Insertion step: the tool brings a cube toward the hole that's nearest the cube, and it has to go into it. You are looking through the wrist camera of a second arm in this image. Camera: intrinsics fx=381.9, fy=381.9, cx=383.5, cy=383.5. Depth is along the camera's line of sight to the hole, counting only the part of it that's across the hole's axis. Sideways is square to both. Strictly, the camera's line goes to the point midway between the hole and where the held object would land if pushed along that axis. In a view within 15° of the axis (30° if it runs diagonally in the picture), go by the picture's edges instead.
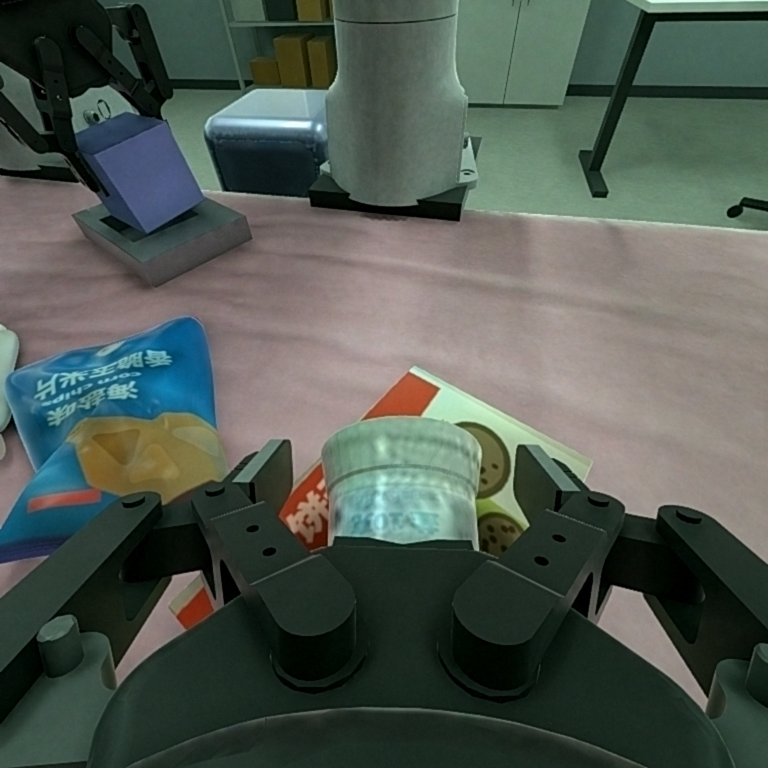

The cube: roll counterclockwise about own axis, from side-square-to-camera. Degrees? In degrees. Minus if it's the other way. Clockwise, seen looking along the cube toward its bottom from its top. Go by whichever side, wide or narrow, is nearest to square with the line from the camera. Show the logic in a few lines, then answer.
Across its bottom, its midline runs from (128, 224) to (186, 191)
Square to the camera, that would run from (124, 221) to (190, 194)
So it's rolled about 17° counterclockwise
Final answer: 17

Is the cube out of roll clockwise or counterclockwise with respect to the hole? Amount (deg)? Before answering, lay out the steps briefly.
Across its bottom, its midline runs from (128, 224) to (186, 191)
Matched to the hole, that would run from (127, 224) to (186, 191)
So it's rolled about 1° counterclockwise
Final answer: 1° counterclockwise

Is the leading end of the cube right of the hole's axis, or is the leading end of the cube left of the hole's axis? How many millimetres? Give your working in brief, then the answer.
Bottom at (158, 207), hole at (149, 217)
Gap along the axis ≈ 6.3 mm
Pushed straight in, it lands at (161, 214)
Its miss has a component of 12.7 px right
Scale that way ≈ 1.09 px/mm
Offset = 12.7 / 1.09 = 11.7 mm
Final answer: 11.7 mm right

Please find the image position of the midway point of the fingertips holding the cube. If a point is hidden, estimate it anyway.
(137, 174)

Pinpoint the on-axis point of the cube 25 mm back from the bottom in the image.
(142, 182)

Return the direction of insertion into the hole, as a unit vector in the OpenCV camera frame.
[0.03, 0.65, 0.76]

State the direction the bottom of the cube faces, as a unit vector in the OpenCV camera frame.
[0.13, 0.59, 0.79]

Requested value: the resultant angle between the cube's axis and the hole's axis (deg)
7
